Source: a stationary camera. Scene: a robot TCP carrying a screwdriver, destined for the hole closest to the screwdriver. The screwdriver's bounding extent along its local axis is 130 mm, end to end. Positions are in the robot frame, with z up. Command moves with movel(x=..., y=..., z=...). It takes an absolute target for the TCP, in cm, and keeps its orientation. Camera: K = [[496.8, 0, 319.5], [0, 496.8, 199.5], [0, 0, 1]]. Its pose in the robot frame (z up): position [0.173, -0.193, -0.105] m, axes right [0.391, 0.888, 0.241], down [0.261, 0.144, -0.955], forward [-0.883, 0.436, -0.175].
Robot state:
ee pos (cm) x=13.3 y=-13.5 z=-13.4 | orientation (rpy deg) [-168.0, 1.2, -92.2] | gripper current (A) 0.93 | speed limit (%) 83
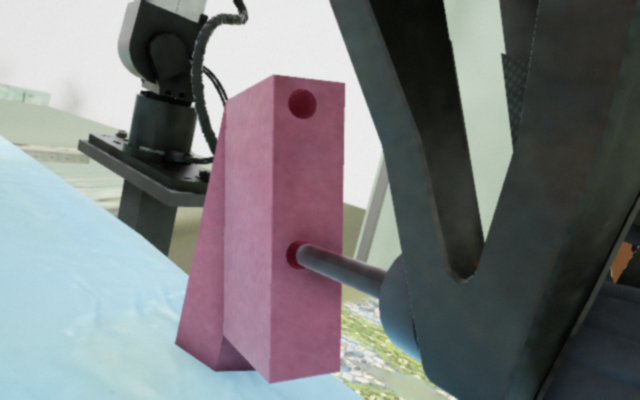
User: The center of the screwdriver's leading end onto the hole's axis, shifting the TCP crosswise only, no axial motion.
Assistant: movel(x=13.3, y=-13.5, z=-13.4)

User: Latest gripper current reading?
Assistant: 0.93 A

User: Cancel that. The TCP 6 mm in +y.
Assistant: movel(x=13.3, y=-12.9, z=-13.4)
